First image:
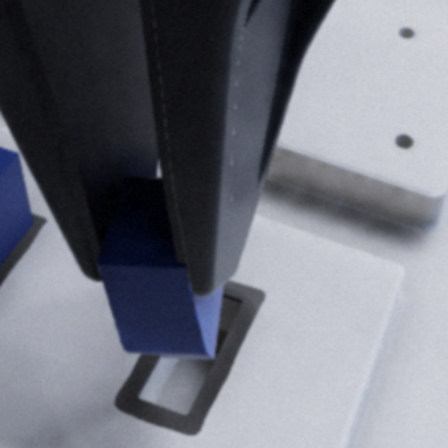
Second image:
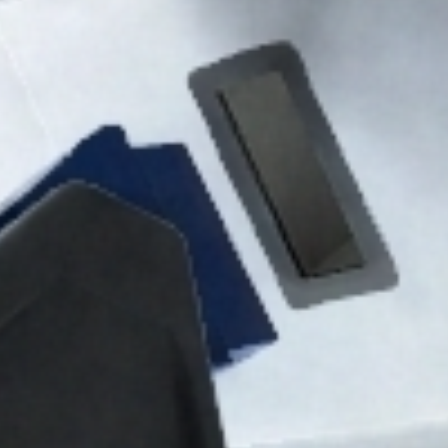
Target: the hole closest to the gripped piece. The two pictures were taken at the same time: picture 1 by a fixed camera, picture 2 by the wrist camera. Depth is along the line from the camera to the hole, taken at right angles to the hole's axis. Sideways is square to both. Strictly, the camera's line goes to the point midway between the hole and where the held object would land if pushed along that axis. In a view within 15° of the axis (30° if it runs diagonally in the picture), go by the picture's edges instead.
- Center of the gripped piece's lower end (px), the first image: (198, 287)
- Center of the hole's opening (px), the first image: (193, 346)
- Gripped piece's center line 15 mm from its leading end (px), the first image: (171, 252)
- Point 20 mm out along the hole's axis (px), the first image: (193, 267)
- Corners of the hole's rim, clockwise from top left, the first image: (198, 284), (245, 300), (187, 416), (135, 397)
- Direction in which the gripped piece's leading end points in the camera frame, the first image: [0.01, 0.44, 0.90]
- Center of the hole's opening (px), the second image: (290, 177)
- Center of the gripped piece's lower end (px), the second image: (203, 256)
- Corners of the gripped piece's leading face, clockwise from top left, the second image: (130, 178), (184, 141), (280, 339), (222, 373)
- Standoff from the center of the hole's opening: 14.8 mm
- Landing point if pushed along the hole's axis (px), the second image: (289, 185)
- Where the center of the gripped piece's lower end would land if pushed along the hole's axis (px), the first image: (197, 344)
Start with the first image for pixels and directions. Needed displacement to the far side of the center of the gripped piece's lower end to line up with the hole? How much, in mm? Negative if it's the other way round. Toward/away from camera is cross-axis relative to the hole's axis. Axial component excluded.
-0.4
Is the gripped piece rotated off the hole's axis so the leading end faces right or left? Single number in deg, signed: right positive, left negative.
12
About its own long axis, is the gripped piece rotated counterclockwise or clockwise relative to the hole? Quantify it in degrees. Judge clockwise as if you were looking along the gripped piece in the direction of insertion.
Counterclockwise, 16 degrees
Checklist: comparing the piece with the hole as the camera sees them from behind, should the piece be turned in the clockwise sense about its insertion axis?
Yes
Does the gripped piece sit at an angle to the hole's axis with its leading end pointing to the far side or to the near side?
Far side
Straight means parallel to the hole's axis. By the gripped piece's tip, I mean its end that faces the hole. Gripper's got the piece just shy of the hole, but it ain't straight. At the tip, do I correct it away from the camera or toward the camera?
Toward
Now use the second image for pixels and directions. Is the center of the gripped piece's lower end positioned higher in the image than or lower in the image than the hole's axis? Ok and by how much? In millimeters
Lower, 0.5 mm
